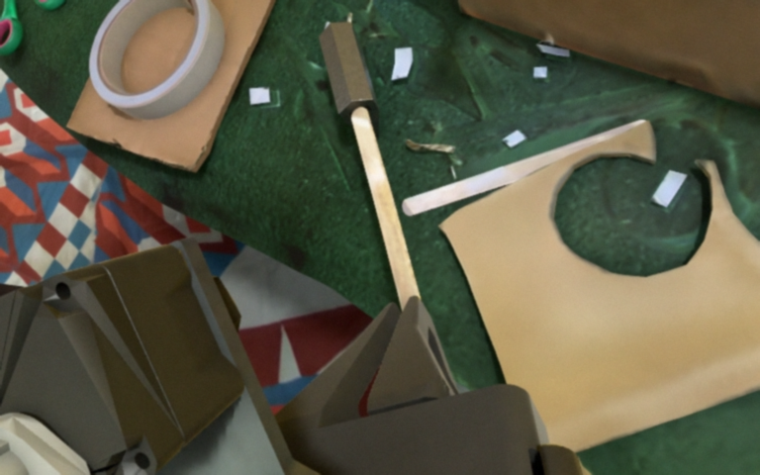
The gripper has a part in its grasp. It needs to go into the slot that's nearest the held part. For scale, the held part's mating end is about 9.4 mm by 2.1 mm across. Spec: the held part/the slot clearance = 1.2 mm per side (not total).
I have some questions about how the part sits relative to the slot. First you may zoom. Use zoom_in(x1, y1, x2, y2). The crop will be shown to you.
zoom_in(310, 70, 410, 170)
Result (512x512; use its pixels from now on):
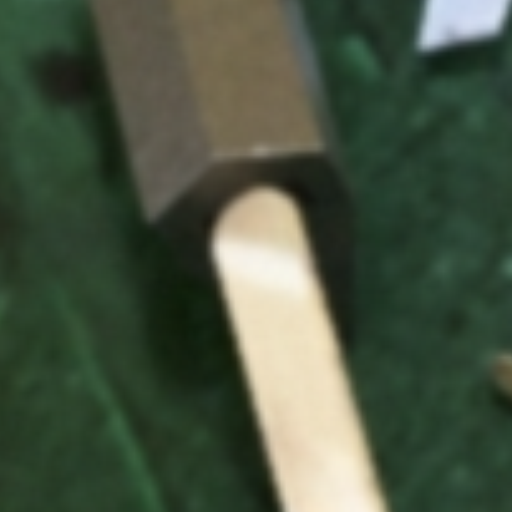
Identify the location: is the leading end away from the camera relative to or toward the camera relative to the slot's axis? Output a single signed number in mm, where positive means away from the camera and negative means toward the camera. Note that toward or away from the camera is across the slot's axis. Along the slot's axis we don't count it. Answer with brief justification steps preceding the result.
Leading end at (246, 201), slot at (254, 214)
Gap along the axis ≈ 2.2 mm
Pushed straight in, it lands at (241, 182)
Its miss has a component of 34.1 px toward the camera
Scale that way ≈ 6.0 px/mm
Offset = 34.1 / 6.0 = 5.7 mm
Answer: -5.7
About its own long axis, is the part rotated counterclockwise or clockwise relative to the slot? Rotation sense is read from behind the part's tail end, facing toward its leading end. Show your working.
Across its leading end, its midline runs from (218, 221) to (276, 180)
Matched to the slot, that would run from (211, 216) to (282, 186)
So it's rolled about 19° counterclockwise
Answer: counterclockwise
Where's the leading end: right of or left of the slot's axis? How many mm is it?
left, 0.3 mm
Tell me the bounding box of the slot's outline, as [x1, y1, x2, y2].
[192, 180, 315, 247]
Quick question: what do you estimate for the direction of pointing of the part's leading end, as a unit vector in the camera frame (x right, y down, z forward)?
[-0.24, -0.91, 0.33]
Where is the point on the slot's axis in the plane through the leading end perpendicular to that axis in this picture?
(259, 233)
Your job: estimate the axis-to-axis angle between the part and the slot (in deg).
1°
